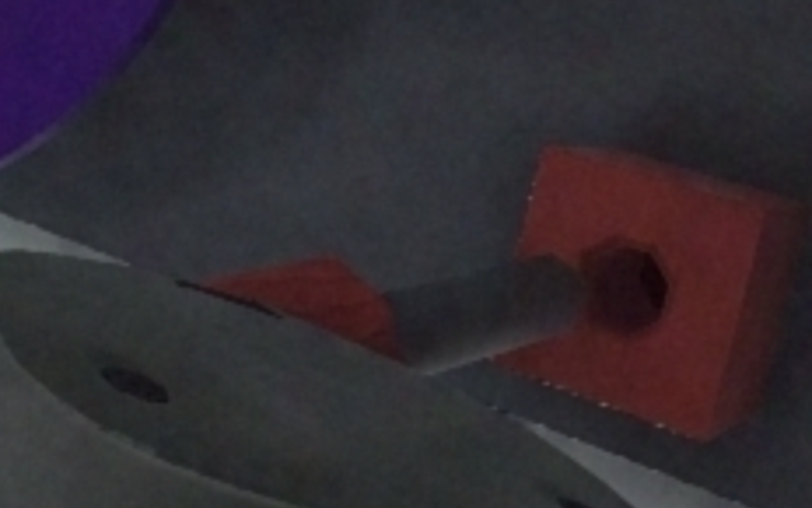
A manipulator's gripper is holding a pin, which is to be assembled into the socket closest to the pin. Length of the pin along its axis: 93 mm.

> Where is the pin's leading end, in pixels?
(564, 289)
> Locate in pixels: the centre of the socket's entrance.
(621, 289)
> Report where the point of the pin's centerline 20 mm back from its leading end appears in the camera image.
(478, 313)
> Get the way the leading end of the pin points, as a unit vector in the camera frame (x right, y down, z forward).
[0.67, -0.01, 0.74]
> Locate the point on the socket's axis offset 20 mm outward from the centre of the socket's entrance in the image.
(573, 300)
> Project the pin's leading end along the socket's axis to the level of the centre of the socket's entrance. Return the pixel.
(604, 281)
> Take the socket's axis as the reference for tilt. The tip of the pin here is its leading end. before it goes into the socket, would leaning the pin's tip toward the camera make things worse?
yes
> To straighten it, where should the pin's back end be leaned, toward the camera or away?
It should be leaned toward the camera.
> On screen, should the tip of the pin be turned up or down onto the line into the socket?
down
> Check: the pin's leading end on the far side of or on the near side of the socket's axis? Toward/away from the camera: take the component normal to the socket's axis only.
Far side
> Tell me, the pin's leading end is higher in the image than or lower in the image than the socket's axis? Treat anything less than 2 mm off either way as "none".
none
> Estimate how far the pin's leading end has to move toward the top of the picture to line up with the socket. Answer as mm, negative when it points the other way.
-2
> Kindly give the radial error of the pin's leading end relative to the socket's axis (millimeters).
3
